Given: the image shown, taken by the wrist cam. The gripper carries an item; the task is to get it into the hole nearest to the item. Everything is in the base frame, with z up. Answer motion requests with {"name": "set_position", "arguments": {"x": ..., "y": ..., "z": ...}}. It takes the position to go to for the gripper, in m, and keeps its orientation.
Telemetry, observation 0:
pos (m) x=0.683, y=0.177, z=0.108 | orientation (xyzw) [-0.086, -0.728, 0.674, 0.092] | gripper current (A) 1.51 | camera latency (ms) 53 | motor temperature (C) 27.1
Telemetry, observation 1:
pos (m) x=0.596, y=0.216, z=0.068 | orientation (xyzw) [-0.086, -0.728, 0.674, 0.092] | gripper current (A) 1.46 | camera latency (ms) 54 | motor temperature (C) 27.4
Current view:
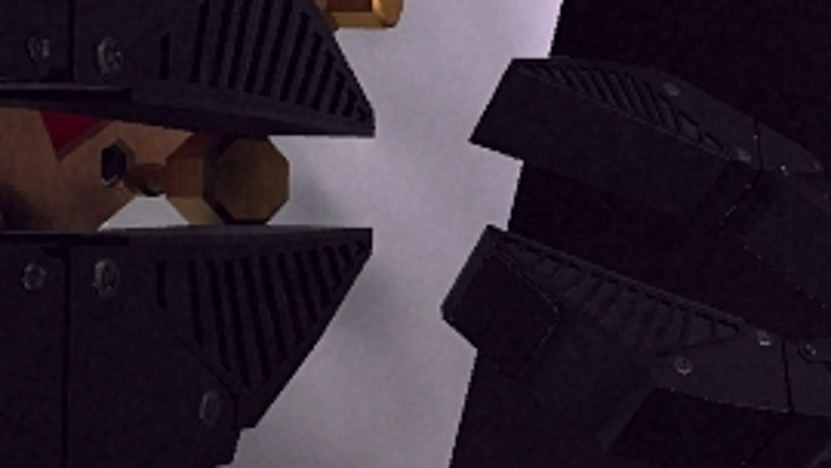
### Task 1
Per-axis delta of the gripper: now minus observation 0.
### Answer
x=-0.087, y=0.039, z=-0.040

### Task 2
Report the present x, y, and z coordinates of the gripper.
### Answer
x=0.596, y=0.216, z=0.068

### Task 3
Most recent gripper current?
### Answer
1.46 A

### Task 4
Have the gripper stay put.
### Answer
{"name": "set_position", "arguments": {"x": 0.596, "y": 0.216, "z": 0.068}}

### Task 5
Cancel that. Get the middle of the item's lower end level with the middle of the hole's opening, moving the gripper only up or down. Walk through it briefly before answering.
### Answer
Now at x=0.596, y=0.216, z=0.068
Move by x=0.000, y=0.000, z=-0.004
x: 0.596 + 0.000 = 0.596
y: 0.216 + 0.000 = 0.216
z: 0.068 - 0.004 = 0.064
So: {"name": "set_position", "arguments": {"x": 0.596, "y": 0.216, "z": 0.064}}
